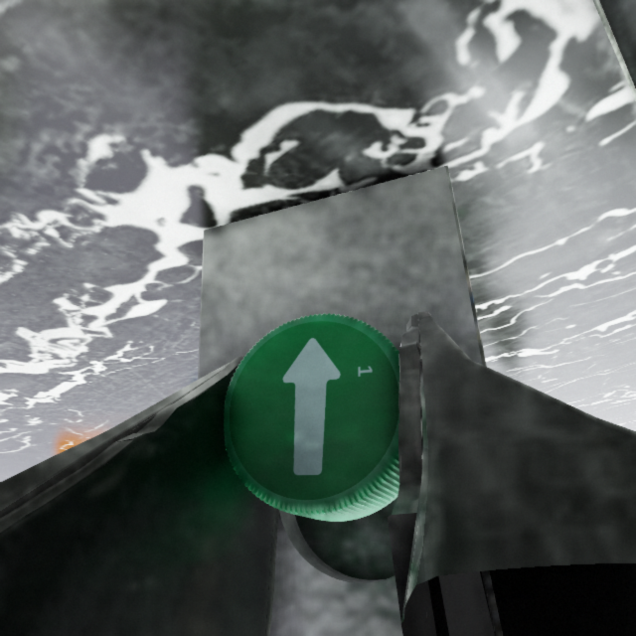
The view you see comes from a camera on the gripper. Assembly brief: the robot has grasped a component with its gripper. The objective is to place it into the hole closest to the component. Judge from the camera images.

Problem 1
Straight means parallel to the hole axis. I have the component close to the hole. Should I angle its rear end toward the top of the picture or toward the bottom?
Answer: Bottom

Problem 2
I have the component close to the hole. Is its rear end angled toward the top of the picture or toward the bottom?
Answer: Top

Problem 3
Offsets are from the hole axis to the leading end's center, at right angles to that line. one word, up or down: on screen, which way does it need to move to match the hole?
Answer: down

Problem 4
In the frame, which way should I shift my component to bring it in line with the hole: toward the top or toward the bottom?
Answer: bottom
